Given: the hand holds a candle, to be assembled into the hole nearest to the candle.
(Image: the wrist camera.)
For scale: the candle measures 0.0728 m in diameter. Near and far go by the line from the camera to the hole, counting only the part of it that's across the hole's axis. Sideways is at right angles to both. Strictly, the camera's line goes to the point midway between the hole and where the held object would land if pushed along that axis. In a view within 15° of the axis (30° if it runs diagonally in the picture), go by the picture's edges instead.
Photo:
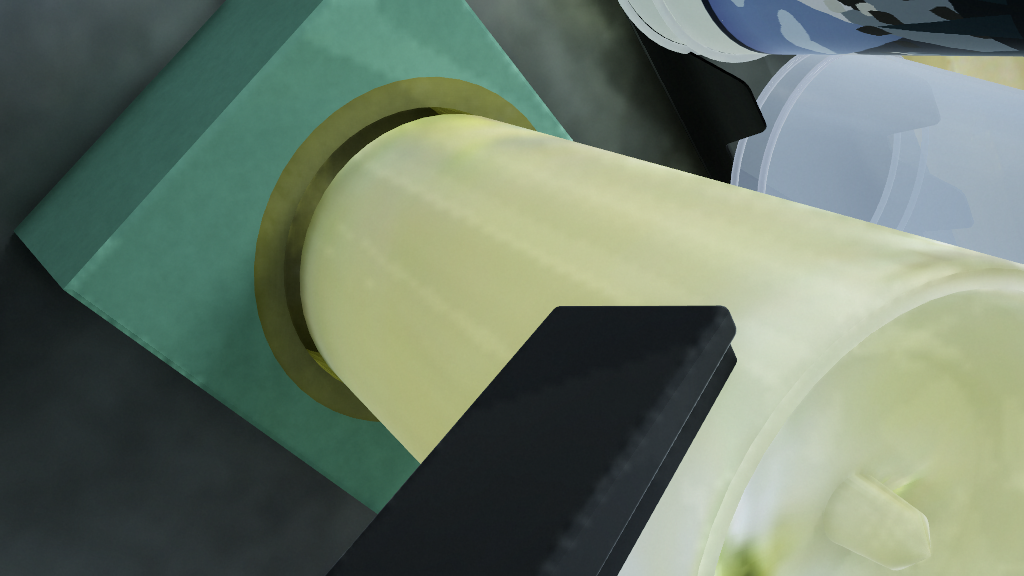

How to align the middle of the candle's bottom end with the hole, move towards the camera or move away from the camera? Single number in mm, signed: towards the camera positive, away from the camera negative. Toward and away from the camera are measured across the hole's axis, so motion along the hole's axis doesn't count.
-1.3
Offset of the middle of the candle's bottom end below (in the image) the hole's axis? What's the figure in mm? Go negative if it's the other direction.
-0.3
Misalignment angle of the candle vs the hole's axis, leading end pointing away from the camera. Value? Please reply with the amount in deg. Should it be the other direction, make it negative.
8
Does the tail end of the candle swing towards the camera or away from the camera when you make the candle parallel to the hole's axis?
away
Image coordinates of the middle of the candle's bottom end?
[446, 266]
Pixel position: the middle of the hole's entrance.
[423, 256]
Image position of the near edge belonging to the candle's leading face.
[318, 200]
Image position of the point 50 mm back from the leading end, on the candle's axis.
[547, 326]
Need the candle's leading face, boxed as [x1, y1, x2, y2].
[299, 115, 577, 408]
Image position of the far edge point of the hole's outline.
[524, 307]
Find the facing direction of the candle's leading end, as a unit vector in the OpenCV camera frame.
[-0.45, -0.26, 0.85]
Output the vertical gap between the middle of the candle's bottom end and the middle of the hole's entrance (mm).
12.6 mm
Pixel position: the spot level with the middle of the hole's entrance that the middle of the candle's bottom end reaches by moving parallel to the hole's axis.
[420, 253]
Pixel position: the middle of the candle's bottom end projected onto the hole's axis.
[450, 269]
